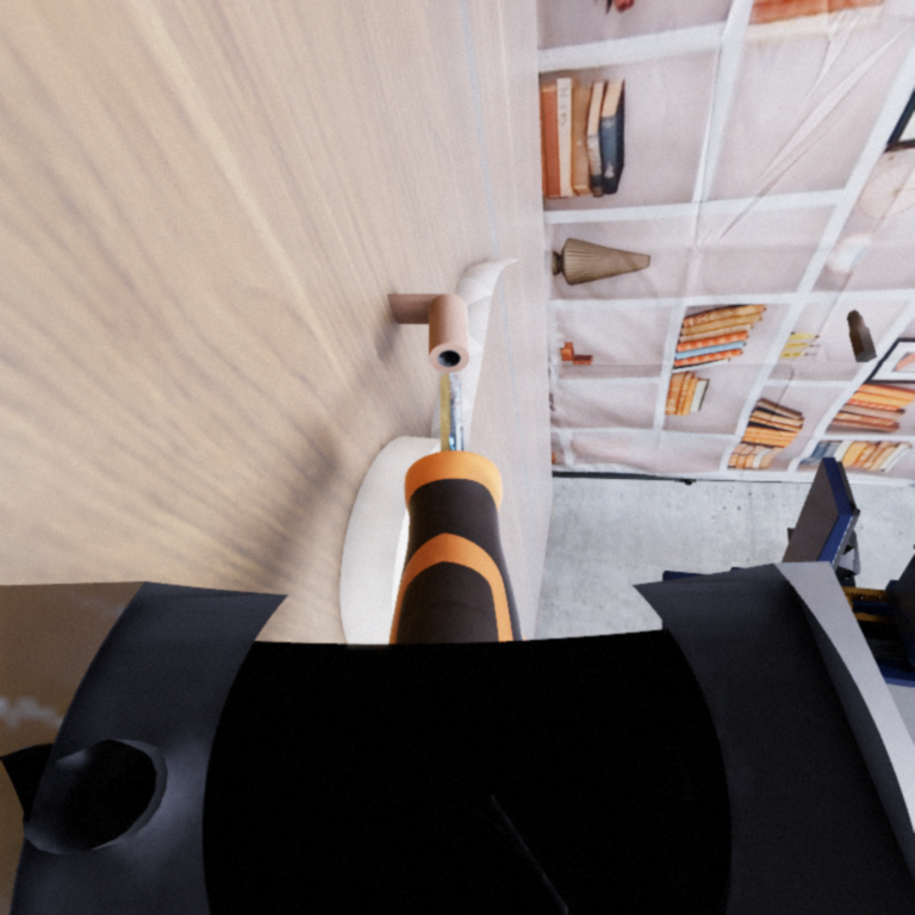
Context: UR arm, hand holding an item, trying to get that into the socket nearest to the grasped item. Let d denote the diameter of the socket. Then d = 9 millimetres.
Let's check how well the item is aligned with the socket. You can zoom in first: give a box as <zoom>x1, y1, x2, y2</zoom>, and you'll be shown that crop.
<zoom>380, 340, 520, 480</zoom>
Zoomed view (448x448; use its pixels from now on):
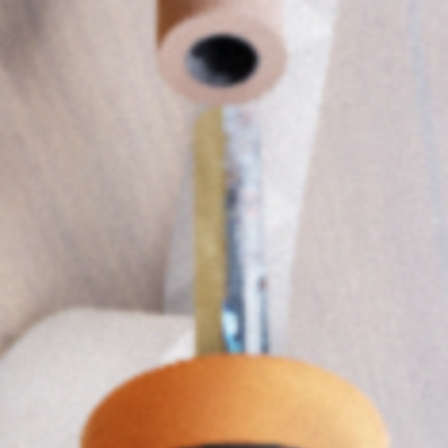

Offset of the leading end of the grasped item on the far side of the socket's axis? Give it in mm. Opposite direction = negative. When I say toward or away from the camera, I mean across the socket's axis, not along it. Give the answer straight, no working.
1

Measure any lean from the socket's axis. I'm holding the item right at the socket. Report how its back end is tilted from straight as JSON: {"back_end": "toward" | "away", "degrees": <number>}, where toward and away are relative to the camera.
{"back_end": "toward", "degrees": 5}
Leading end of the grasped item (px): (226,129)
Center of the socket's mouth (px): (222,61)
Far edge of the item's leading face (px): (227,154)
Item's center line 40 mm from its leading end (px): (232,375)
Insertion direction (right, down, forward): [-0.03, -0.83, 0.55]
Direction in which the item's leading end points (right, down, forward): [-0.03, -0.78, 0.63]

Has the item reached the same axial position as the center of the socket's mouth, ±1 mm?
No
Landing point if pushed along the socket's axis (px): (224,64)
